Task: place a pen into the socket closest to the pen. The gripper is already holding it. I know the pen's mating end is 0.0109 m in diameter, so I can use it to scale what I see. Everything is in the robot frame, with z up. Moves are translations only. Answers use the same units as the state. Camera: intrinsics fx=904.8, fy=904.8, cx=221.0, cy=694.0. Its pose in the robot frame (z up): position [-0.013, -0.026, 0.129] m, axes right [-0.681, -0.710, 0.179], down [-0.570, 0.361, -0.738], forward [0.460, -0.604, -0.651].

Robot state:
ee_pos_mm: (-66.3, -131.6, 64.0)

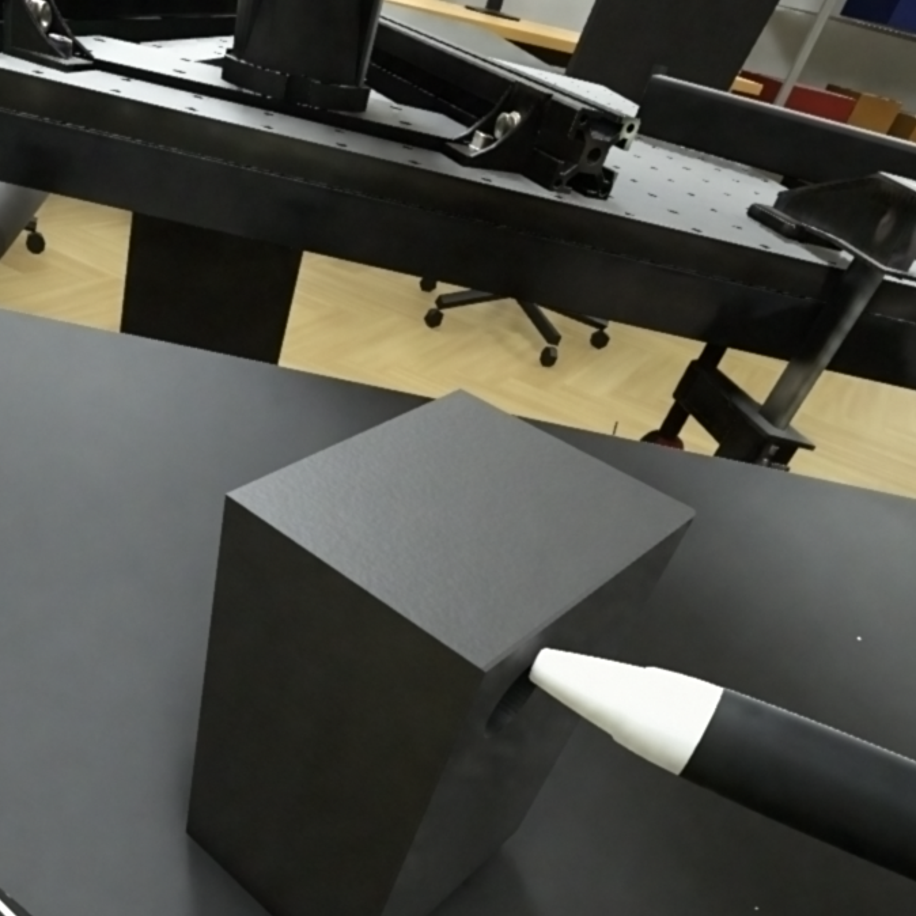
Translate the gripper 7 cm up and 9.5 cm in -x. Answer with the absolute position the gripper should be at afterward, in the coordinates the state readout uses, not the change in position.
(-161.3, -131.6, 134.0)
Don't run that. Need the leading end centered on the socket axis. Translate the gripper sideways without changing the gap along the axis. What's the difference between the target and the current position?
(0.0, -4.1, -8.6)
